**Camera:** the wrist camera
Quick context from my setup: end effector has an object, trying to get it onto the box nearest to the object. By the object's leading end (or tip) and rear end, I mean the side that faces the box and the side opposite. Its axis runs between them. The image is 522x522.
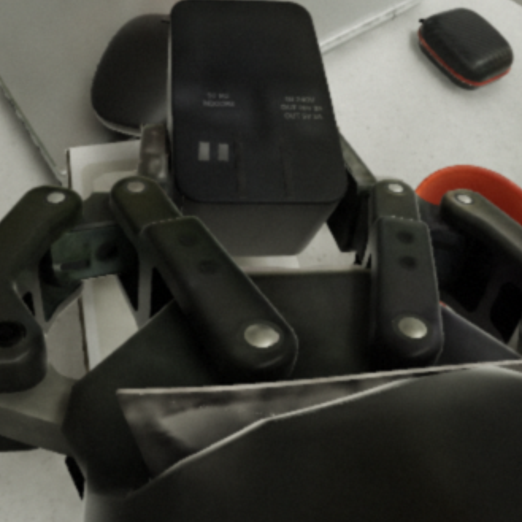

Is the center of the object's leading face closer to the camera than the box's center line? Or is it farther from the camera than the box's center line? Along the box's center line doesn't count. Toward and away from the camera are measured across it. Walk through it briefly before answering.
Leading end at (234, 156), box at (190, 274)
Gap along the axis ≈ 32.0 mm
Pushed straight on, it lands at (223, 203)
Its miss has a component of 76.8 px farther from the camera
Scale that way ≈ 2.29 px/mm
Offset = 76.8 / 2.29 = 33.5 mm
Final answer: farther
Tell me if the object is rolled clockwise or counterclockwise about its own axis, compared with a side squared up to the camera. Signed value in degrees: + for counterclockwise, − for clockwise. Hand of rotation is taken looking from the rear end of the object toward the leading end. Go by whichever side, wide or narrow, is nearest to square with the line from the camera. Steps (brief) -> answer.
Across its leading end, its midline runs from (167, 155) to (299, 157)
Square to the camera, that would run from (170, 138) to (299, 174)
So it's rolled about 17° counterclockwise
Final answer: 17
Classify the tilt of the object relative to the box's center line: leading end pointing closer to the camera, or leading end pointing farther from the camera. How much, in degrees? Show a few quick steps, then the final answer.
Leading end at (234, 156)
30 mm back along its center line: (248, 106)
If it were straight, that would be at (247, 99)
The difference has a component of 6.5 px closer to the camera
At about 2.39 px/mm, that's 6.5 / 2.39 = 2.7 mm
Its rear end leans asin(2.7 / 30) = 5° that way, so its leading end points farther from the camera
Final answer: farther, 5 deg
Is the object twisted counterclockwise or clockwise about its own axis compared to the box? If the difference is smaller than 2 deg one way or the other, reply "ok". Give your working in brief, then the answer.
Across its leading end, its midline runs from (167, 155) to (299, 157)
Matched to the box, that would run from (168, 165) to (297, 147)
So it's rolled about 10° clockwise
Final answer: clockwise
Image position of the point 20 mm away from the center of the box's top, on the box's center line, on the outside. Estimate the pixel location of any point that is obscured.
(194, 251)
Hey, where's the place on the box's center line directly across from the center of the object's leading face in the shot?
(197, 234)
